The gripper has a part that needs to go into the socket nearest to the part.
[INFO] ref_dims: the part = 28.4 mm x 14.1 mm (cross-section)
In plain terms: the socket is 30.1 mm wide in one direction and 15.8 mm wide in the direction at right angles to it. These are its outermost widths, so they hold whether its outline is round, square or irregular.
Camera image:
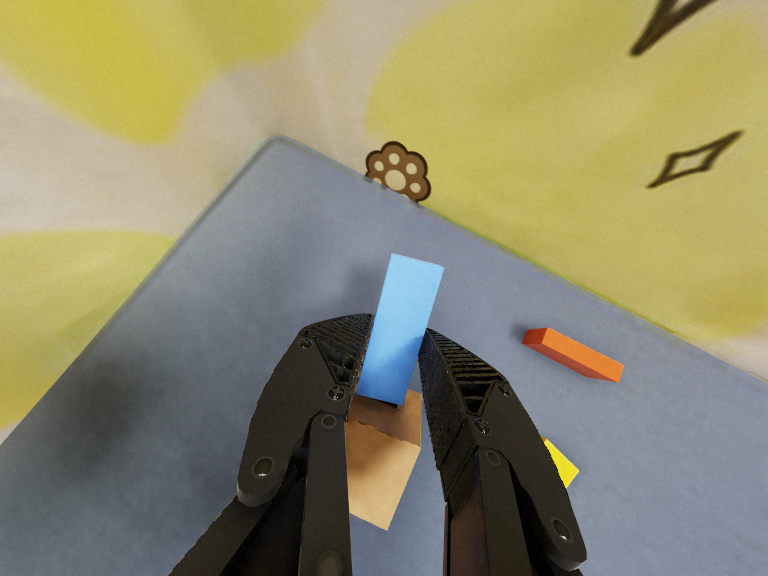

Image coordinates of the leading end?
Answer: [379, 392]

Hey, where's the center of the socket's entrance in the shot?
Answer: [378, 392]

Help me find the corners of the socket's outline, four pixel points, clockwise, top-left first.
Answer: [360, 377], [401, 394], [399, 409], [353, 390]

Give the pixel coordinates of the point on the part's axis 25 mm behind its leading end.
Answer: [389, 356]

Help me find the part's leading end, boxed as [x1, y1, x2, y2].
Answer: [355, 380, 402, 406]

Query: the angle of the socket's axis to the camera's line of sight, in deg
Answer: 56

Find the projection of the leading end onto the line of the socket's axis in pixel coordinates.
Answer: [381, 385]

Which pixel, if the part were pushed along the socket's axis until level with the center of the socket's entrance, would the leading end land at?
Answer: [377, 399]

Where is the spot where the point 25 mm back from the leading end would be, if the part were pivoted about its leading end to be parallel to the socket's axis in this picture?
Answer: [392, 356]

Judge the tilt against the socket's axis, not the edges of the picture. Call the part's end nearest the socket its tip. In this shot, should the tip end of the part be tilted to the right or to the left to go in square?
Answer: It should be tilted to the left.

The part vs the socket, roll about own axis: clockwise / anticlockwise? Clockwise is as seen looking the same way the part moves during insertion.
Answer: anticlockwise

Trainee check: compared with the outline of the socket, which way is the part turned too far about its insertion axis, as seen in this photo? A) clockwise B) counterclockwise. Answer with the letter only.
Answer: B

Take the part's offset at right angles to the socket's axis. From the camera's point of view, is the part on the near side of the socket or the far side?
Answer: The near side.

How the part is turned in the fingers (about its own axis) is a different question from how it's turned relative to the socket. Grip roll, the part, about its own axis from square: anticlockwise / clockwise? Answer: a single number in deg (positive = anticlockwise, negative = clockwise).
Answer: -2

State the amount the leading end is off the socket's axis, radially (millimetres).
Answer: 7.4

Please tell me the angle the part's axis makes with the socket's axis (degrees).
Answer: 3
